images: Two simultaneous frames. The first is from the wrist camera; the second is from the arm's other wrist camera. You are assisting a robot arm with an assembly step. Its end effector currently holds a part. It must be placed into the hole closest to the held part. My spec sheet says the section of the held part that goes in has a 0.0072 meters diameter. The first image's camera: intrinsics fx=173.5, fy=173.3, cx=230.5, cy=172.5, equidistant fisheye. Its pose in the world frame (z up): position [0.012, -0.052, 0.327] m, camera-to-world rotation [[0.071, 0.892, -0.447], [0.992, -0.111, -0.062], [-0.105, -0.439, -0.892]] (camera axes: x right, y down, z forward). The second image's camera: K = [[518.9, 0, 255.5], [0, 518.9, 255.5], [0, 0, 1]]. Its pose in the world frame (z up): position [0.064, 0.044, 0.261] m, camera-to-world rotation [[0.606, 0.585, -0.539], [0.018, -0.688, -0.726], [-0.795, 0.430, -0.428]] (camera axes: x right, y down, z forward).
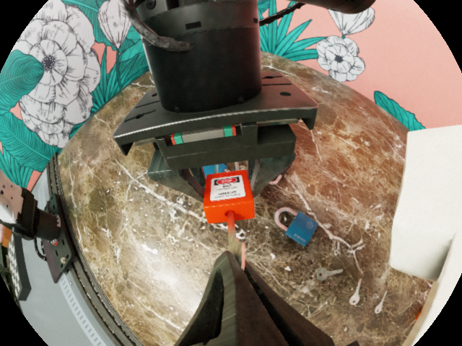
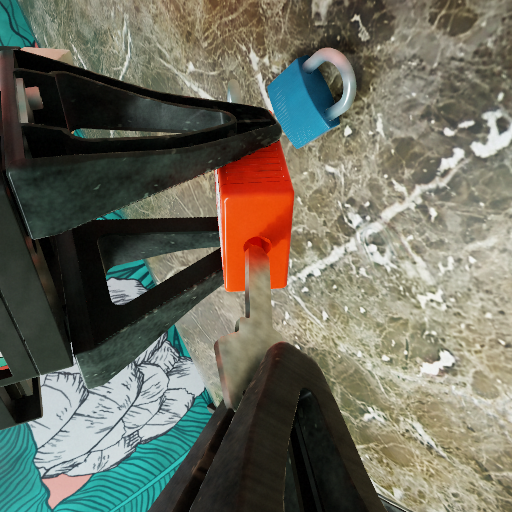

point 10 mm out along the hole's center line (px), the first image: (230, 223)
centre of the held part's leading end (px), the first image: (230, 214)
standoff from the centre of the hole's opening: 0.7 mm
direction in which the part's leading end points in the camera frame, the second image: [-0.01, -0.68, 0.73]
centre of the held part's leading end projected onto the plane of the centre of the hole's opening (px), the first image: (230, 213)
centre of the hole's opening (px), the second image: (257, 246)
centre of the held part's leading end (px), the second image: (257, 248)
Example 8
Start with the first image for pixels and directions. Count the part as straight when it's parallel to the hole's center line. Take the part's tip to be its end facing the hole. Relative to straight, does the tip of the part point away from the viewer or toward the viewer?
away
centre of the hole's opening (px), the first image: (229, 213)
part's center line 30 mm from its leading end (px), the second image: (258, 328)
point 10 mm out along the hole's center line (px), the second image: (261, 271)
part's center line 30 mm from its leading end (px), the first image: (232, 243)
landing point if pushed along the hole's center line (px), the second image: (256, 246)
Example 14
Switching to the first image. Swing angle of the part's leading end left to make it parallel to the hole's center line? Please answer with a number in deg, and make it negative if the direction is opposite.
-0.5
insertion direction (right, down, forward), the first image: [-0.06, -0.54, 0.84]
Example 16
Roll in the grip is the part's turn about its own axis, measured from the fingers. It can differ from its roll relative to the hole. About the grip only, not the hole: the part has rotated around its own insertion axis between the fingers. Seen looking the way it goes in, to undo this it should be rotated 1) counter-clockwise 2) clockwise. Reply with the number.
2
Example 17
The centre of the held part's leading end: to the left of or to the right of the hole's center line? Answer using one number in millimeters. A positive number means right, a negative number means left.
0.1
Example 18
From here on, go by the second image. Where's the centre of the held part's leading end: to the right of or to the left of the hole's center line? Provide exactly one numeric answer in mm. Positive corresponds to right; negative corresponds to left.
-0.2
